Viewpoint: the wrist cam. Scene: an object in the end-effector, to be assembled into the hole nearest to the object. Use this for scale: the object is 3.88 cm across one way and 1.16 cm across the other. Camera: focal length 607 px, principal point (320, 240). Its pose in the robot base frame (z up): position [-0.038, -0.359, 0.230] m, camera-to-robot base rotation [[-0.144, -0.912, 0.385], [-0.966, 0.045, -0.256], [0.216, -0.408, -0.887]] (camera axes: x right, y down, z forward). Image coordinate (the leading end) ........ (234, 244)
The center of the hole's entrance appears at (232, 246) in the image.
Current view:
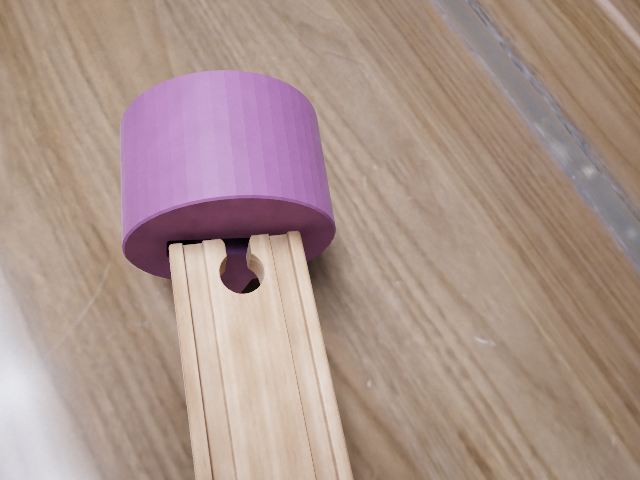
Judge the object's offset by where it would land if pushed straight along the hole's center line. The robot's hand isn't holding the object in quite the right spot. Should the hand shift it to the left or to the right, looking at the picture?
It should shift it to the left.
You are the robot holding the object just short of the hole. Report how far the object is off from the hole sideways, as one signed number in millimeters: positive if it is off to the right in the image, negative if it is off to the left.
+1 mm
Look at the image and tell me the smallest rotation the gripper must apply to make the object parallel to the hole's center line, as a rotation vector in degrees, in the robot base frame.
[0, -2, -3]
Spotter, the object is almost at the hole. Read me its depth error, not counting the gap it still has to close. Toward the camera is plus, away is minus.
+5 mm
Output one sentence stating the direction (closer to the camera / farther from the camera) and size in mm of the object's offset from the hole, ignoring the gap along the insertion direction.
The object is 5 mm closer to the camera.
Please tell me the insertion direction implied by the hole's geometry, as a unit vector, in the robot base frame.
[1.00, 0.00, 0.00]
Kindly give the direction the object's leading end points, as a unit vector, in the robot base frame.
[1.00, 0.06, -0.03]
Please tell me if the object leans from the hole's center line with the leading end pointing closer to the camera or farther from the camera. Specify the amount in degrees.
Farther, 1°
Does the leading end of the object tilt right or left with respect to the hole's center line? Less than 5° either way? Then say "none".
none
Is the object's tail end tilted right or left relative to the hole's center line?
Right
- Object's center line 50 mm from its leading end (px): (262, 411)
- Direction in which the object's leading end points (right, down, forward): [-0.21, -0.89, 0.40]
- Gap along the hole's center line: 2 mm
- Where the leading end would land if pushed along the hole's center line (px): (234, 239)
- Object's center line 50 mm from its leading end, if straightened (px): (251, 413)
